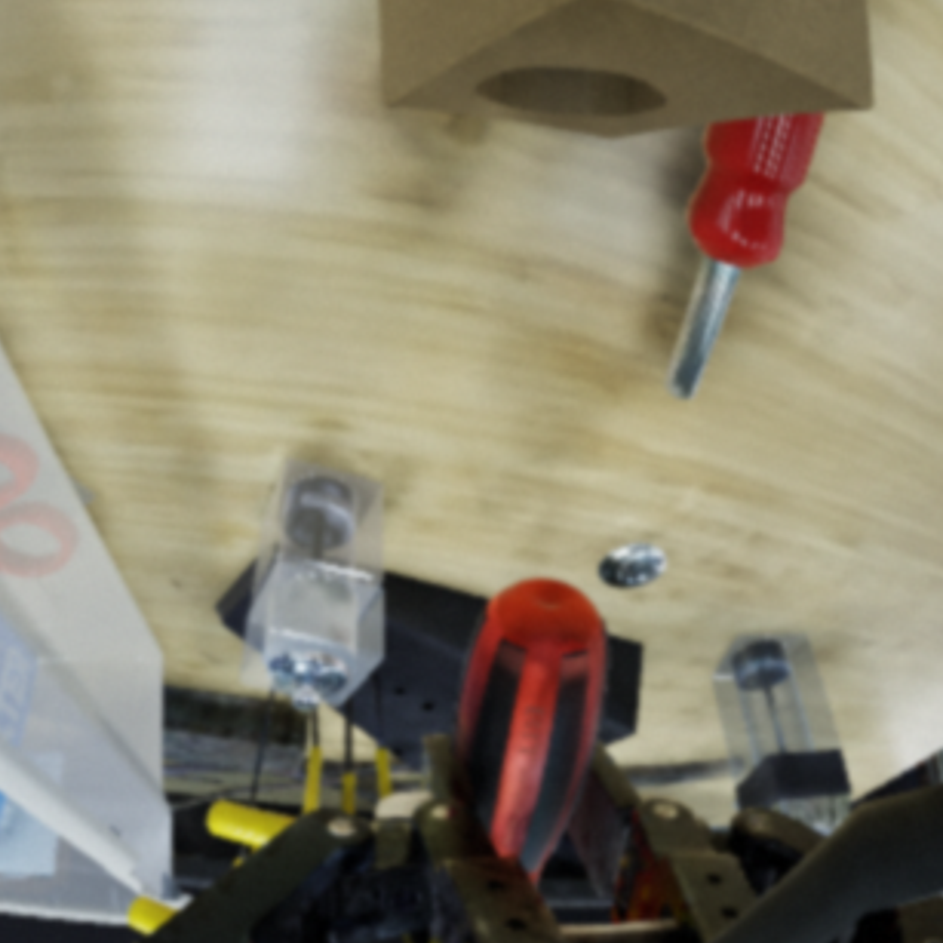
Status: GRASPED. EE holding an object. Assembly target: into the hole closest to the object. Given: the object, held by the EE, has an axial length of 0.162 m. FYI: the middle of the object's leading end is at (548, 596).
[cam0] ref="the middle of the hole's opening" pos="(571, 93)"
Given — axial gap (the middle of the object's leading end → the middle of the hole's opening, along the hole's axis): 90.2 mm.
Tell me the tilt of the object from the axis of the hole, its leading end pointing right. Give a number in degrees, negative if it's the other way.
2.0

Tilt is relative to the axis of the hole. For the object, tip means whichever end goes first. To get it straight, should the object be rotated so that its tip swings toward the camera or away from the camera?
Away from the camera

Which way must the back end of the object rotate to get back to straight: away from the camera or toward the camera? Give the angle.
Toward the camera, 7.8°

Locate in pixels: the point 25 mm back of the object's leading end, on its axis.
(531, 697)

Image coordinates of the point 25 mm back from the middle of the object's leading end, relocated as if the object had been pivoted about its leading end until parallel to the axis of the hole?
(534, 708)

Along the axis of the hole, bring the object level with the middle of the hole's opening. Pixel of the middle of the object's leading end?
(571, 86)
